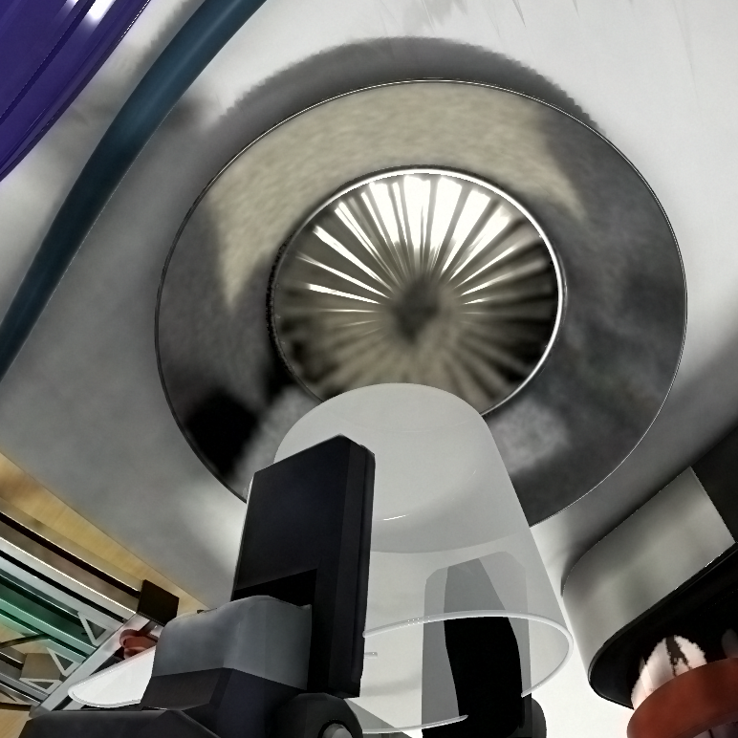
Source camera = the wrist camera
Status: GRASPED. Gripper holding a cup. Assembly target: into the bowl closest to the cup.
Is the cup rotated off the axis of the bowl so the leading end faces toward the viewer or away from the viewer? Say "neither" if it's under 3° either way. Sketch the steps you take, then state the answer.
If it were straight, the cup would be seen about 39° from end-on
It's seen about 49° from end-on
Its tail end leans 49 - 39 = 10° away from the viewer, so its leading end points toward the viewer
So: toward
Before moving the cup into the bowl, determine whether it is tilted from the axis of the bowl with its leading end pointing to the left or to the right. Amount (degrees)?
3° left
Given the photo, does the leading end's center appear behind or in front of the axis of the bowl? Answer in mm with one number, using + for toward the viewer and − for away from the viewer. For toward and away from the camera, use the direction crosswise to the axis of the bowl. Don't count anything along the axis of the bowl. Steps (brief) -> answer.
Leading end at (382, 459), bowl at (433, 362)
Gap along the axis ≈ 31.8 mm
Pushed straight in, it lands at (373, 377)
Its miss has a component of 3.7 px away from the viewer
Scale that way ≈ 3.56 px/mm
Offset = 3.7 / 3.56 = 1.0 mm
So: -1.0
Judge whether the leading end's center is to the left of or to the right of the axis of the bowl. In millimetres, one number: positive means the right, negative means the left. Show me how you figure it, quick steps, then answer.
Leading end at (382, 459), bowl at (433, 362)
Gap along the axis ≈ 31.8 mm
Pushed straight in, it lands at (373, 377)
Its miss has a component of 60.9 px to the left
Scale that way ≈ 4.18 px/mm
Offset = 60.9 / 4.18 = 14.6 mm
So: -14.6
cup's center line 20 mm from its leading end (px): (399, 541)
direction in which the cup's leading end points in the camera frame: [-0.14, -0.79, 0.60]
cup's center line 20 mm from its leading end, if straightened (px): (389, 530)
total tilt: 11°
